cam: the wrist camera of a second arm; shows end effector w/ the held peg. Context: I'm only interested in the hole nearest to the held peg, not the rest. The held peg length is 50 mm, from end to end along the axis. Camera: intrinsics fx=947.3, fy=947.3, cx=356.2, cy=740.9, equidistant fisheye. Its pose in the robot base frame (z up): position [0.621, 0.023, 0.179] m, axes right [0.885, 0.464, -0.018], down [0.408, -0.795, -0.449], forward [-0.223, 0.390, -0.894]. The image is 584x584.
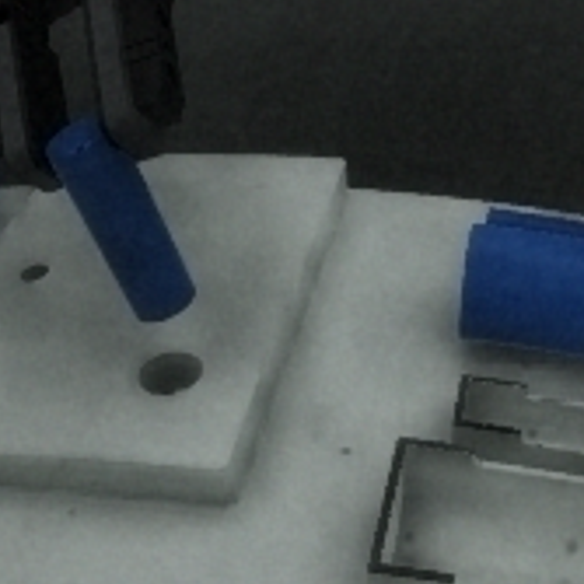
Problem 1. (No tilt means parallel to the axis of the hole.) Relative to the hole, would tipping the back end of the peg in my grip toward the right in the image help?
Yes
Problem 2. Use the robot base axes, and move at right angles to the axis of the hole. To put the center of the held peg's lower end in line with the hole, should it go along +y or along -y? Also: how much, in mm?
1.5 mm -y
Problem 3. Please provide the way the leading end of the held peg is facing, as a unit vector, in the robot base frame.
[0.18, 0.13, -0.98]
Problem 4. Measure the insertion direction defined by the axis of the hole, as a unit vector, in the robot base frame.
[0.00, 0.00, -1.00]
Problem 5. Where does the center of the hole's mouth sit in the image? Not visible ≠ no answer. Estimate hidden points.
(170, 372)
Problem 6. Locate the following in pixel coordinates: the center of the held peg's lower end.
(165, 302)
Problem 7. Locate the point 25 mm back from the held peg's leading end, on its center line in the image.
(124, 222)
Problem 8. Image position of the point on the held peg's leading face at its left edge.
(135, 315)
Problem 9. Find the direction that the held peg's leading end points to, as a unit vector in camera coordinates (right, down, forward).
[0.24, 0.41, 0.88]
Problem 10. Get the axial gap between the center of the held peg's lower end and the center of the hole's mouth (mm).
22.6
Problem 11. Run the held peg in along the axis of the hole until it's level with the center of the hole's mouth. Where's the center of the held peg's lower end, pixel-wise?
(180, 371)
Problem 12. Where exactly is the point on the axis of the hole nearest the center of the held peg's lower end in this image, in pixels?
(155, 303)
